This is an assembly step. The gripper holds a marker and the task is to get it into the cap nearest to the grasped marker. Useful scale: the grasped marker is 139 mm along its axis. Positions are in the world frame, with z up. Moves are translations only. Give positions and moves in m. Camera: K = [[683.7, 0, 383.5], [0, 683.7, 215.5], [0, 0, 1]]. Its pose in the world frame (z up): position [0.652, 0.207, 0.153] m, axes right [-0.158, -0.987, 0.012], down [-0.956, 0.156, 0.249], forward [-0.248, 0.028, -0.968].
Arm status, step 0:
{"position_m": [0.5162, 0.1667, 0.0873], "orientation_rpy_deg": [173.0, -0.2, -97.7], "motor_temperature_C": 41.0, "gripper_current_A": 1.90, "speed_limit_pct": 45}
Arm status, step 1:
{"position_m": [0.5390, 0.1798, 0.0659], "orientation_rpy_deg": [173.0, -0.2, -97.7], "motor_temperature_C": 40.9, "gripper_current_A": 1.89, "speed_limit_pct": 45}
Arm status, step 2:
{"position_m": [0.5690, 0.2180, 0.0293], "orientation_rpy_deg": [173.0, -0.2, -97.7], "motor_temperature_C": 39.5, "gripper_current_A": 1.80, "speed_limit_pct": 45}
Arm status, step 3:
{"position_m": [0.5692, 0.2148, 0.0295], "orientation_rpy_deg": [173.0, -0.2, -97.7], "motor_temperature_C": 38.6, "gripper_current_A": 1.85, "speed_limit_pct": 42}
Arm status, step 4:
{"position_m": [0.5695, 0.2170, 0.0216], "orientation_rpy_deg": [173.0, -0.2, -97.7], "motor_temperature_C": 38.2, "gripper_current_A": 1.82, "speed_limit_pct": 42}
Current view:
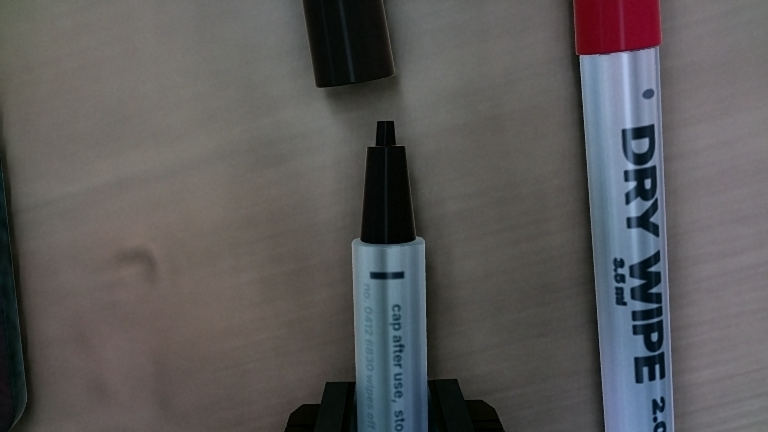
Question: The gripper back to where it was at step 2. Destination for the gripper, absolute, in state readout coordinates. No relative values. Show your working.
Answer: Now at [0.5695, 0.2170, 0.0216]
Move by [-0.0005, 0.0010, 0.0077]
x: 0.5695 - 0.0005 = 0.5690
y: 0.2170 + 0.0010 = 0.2180
z: 0.0216 + 0.0077 = 0.0293
So: [0.5690, 0.2180, 0.0293]

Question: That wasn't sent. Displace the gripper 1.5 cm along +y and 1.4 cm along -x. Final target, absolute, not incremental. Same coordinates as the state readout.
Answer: [0.5555, 0.2320, 0.0216]

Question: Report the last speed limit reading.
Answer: 42%
